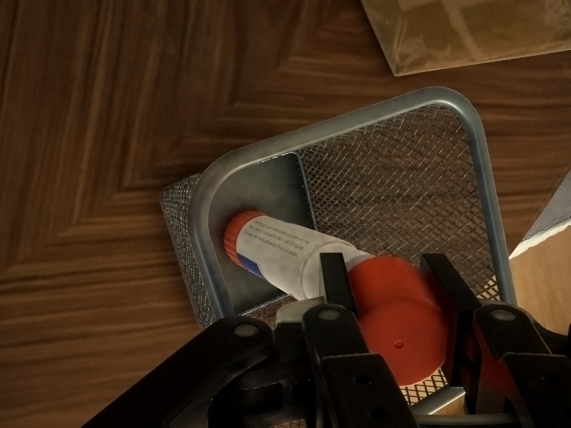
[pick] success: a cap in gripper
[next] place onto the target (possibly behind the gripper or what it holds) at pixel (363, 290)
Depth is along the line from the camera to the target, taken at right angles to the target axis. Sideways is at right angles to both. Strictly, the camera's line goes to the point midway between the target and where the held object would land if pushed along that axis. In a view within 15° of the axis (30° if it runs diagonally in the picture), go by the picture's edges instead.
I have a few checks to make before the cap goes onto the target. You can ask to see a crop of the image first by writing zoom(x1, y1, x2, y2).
zoom(310, 190, 510, 390)
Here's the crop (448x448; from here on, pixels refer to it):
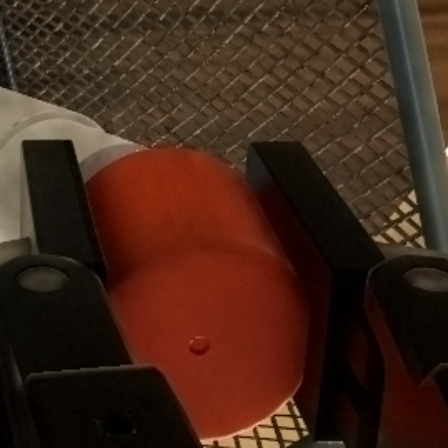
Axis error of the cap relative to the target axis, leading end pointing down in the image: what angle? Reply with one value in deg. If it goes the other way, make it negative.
-21
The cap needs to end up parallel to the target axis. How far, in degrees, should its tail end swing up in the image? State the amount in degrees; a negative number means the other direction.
21
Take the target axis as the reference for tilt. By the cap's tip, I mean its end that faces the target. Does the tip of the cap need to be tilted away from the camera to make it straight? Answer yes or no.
no
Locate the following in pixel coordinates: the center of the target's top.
(119, 225)
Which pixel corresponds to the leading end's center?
(162, 240)
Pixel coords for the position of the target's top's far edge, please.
(179, 252)
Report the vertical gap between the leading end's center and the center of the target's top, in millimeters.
11 mm
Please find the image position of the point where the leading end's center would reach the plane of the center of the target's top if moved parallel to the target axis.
(118, 220)
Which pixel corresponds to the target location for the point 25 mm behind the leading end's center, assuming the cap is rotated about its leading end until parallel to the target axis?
(289, 297)
